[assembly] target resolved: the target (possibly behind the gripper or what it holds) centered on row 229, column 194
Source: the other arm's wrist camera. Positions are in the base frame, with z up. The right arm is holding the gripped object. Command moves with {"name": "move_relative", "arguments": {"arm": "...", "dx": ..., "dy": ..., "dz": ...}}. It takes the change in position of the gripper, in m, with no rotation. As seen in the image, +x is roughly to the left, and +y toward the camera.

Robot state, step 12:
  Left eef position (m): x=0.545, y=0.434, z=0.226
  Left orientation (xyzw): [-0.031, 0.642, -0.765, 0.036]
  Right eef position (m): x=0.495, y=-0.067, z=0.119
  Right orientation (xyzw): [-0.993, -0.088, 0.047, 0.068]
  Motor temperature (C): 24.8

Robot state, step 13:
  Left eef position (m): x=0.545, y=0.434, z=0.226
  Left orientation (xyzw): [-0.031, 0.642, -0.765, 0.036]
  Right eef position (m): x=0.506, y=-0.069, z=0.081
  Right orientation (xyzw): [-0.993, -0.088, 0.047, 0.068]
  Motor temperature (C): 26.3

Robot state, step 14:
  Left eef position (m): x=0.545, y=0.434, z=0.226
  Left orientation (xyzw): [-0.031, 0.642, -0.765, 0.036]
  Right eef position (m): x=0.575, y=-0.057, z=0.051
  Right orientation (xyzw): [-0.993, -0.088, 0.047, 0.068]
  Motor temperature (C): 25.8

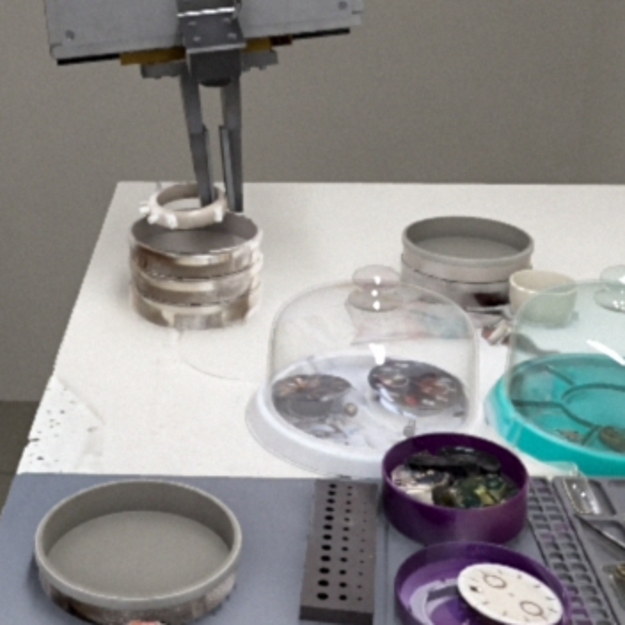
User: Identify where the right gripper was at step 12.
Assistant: x=0.495, y=-0.067, z=0.119
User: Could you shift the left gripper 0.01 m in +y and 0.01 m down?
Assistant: {"name": "move_relative", "arguments": {"arm": "left", "dx": 0.000, "dy": 0.010, "dz": -0.010}}
